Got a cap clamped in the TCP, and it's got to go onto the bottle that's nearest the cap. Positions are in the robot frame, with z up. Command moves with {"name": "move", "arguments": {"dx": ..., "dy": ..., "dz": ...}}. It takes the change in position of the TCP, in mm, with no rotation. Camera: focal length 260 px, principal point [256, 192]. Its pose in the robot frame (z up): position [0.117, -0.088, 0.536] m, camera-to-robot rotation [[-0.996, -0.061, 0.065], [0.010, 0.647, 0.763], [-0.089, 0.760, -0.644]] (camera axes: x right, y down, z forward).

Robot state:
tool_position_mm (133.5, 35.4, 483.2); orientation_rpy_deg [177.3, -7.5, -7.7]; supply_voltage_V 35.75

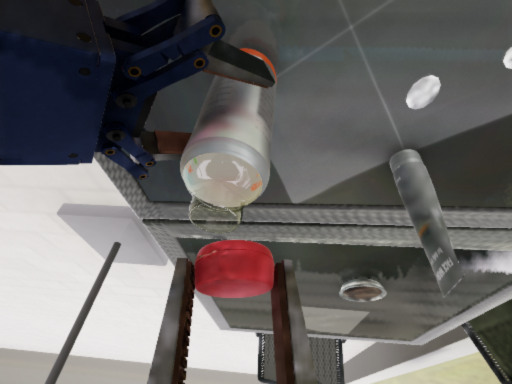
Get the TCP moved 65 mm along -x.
{"name": "move", "arguments": {"dx": -65.0, "dy": 0.0, "dz": 0.0}}
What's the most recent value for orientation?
[177.3, -7.5, -7.7]
